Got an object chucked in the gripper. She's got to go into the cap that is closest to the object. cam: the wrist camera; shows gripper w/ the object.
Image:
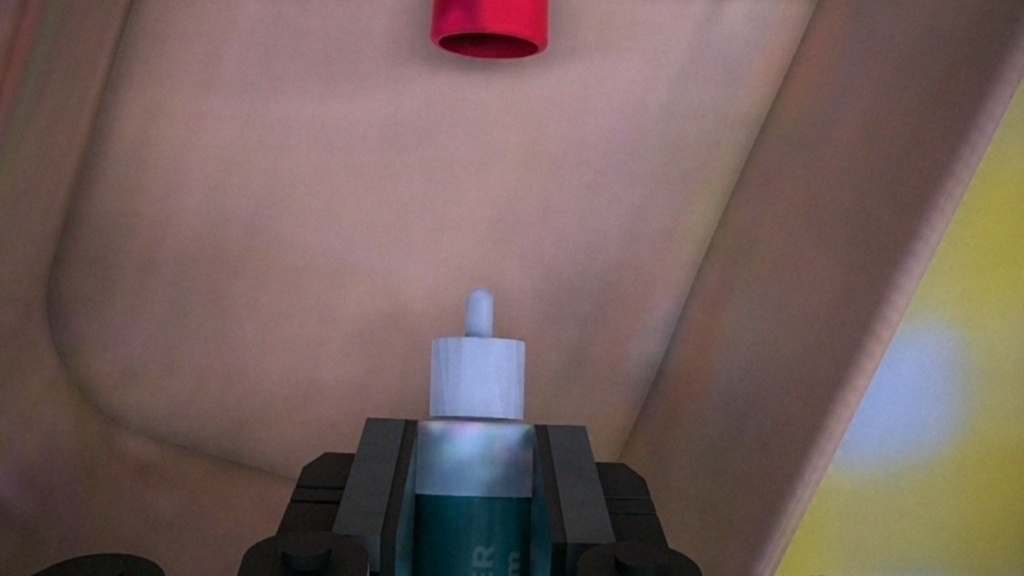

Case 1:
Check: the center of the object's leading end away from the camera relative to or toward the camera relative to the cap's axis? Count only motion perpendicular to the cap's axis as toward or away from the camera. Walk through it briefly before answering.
Leading end at (480, 287), cap at (488, 45)
Gap along the axis ≈ 33.2 mm
Pushed straight in, it lands at (491, 42)
Its miss has a component of 3.3 px toward the camera
Scale that way ≈ 1.83 px/mm
Offset = 3.3 / 1.83 = 1.8 mm
Final answer: toward
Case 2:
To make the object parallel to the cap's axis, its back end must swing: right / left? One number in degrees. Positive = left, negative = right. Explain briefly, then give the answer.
Leading end at (480, 287)
30 mm back along its center line: (474, 515)
If it were straight, that would be at (469, 512)
The difference has a component of 4.5 px right
At about 7.59 px/mm, that's 4.5 / 7.59 = 0.6 mm
Its back end leans asin(0.6 / 30) = 1° that way, so its leading end points left
Final answer: +1
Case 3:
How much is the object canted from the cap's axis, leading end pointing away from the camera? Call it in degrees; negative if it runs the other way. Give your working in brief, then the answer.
If it were straight, the object would be seen about 87° from end-on
It's seen about 82° from end-on
Its back end leans 87 - 82 = 5° toward the camera, so its leading end points away from the camera
Final answer: +5
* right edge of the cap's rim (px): (538, 47)
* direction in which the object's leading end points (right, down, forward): [0.02, -0.99, 0.13]
